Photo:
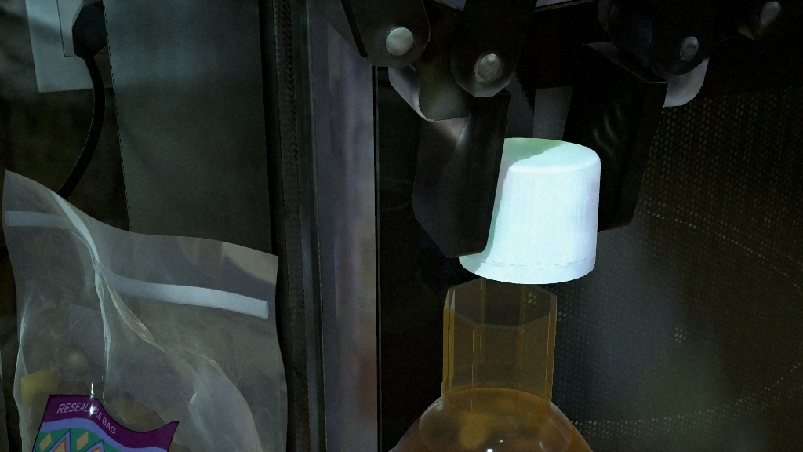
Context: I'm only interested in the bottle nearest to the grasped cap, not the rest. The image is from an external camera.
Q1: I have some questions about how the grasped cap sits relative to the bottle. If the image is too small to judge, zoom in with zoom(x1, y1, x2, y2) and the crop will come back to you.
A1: zoom(380, 80, 670, 370)
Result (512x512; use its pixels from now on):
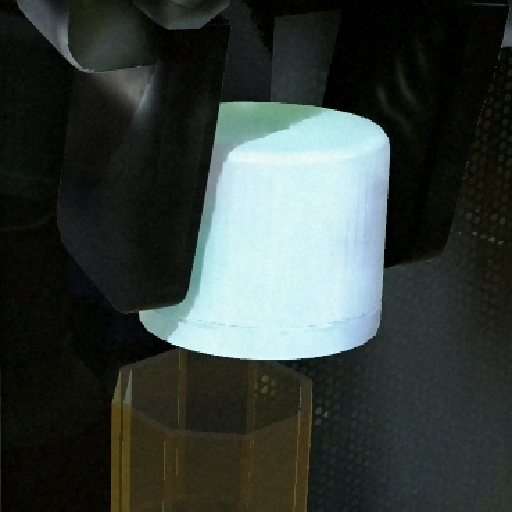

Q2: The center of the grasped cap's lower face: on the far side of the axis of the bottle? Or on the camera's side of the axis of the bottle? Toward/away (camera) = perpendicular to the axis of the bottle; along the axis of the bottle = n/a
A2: Far side

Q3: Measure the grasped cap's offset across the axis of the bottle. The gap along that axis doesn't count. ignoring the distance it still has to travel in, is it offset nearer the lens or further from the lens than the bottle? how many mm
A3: further from the lens, 6.7 mm

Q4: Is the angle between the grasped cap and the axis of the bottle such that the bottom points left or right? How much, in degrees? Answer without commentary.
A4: 0°

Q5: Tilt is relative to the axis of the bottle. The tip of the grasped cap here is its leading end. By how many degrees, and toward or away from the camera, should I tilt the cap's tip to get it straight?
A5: 5 degrees, away from the camera.

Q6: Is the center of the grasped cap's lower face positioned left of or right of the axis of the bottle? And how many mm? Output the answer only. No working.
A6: 5.2 mm right

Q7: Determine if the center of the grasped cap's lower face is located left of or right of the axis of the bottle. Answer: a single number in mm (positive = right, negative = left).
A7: 5.2
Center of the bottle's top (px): [212, 390]
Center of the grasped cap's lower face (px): [258, 317]
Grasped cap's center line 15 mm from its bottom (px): [262, 202]
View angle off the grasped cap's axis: 71°
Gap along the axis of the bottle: 7.1 mm
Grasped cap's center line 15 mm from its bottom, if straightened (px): [263, 205]
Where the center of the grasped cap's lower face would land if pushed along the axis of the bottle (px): [255, 368]
